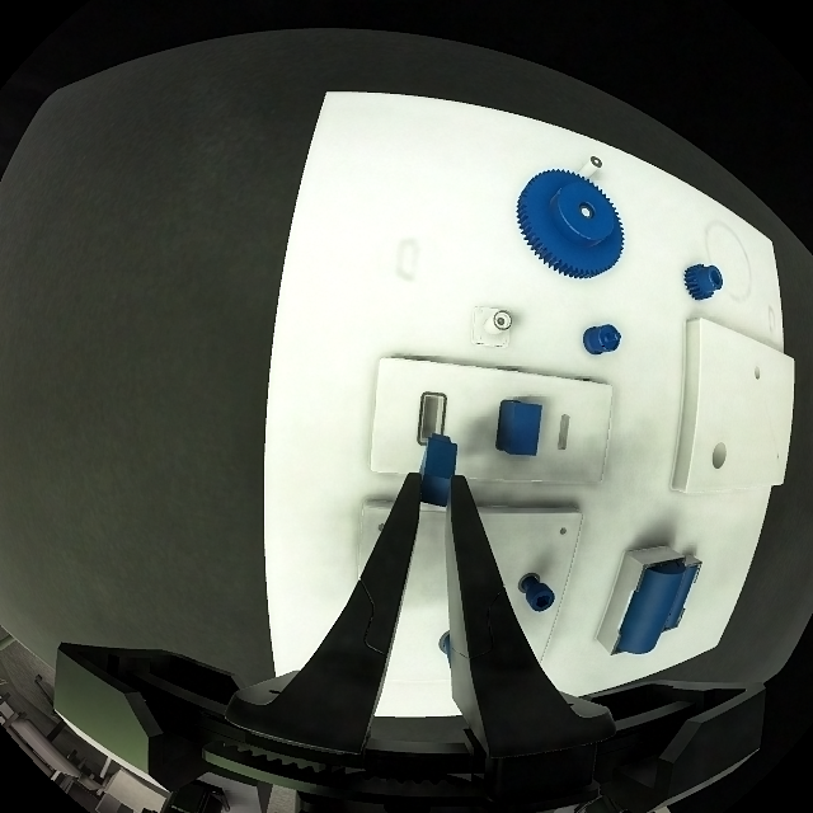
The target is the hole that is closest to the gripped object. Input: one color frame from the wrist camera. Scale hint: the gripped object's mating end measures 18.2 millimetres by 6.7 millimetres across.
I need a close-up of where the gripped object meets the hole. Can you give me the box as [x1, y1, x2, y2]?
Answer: [360, 330, 520, 490]
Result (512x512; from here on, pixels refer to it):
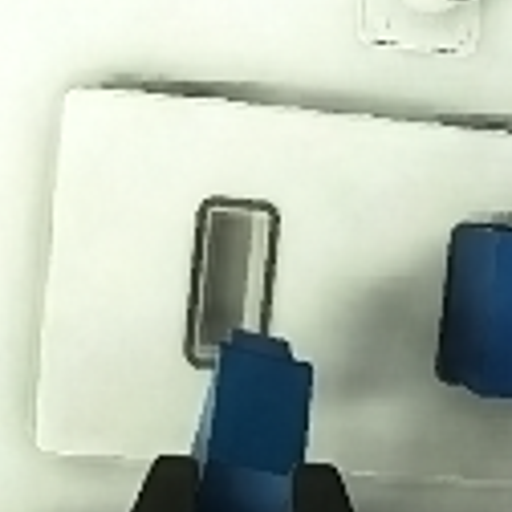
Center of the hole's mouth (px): [232, 284]
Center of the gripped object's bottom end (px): [240, 406]
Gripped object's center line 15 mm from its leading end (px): [241, 464]
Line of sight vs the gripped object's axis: 23°
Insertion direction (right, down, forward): [-0.06, -0.05, 1.00]
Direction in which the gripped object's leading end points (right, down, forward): [0.07, -0.25, 0.96]
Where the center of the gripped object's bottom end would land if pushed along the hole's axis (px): [215, 371]
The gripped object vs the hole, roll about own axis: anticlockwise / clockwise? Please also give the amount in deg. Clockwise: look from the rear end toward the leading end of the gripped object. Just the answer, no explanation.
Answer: 8° clockwise
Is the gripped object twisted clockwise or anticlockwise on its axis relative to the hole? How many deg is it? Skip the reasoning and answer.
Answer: 8° clockwise
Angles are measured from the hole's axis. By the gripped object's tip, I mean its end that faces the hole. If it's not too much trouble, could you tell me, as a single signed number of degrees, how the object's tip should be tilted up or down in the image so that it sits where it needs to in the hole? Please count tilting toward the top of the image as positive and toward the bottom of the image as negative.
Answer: -12°
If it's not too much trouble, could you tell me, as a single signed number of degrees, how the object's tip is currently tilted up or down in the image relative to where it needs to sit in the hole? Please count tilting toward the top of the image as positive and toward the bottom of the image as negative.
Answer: +12°
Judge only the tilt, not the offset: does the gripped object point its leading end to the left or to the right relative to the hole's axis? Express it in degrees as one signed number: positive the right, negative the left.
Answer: 7
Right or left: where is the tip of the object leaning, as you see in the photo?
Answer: right
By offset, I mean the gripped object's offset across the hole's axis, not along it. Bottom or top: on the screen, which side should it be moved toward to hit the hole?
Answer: top
